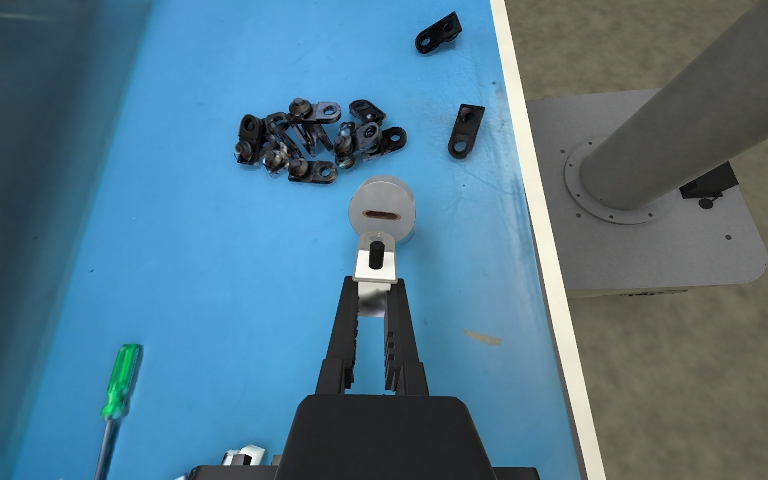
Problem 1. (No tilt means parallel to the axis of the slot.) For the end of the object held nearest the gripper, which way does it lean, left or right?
right
